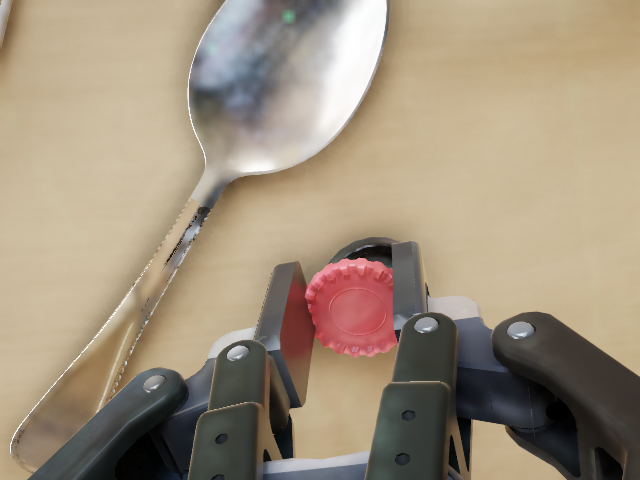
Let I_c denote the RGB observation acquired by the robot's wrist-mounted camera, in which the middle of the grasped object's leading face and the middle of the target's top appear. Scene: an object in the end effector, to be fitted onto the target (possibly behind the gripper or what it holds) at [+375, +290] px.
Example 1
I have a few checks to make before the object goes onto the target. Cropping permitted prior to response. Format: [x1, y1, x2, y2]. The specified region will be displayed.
[210, 170, 470, 430]
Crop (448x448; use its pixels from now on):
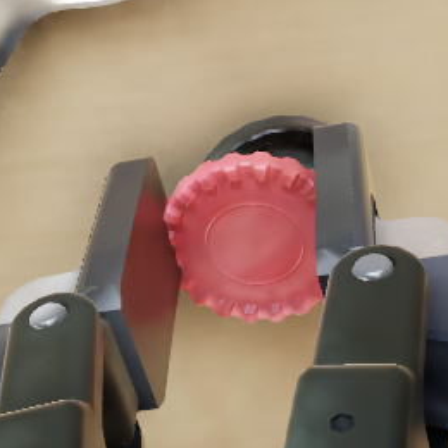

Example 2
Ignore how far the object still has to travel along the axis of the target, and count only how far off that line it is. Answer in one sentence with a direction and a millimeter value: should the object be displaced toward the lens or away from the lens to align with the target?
It should be displaced 2.8 mm away from the lens.

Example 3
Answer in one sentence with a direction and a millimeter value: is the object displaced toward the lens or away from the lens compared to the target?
It is displaced 2.8 mm toward the lens.

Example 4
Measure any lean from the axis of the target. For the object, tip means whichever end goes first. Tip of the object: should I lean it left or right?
Left.

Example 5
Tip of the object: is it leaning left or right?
Right.
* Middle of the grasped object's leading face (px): x=255, y=230
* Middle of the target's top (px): x=285, y=208
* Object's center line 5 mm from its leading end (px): x=254, y=247
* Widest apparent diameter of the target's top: 180 px
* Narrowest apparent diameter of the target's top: 149 px
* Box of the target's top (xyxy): [196, 130, 373, 280]
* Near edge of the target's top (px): x=261, y=134
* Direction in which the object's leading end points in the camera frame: [0.11, -0.48, 0.87]

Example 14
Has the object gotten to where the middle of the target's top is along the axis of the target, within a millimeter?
No
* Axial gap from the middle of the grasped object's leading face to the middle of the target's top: 7.5 mm
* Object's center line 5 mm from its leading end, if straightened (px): x=261, y=247
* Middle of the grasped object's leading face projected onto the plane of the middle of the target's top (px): x=248, y=206
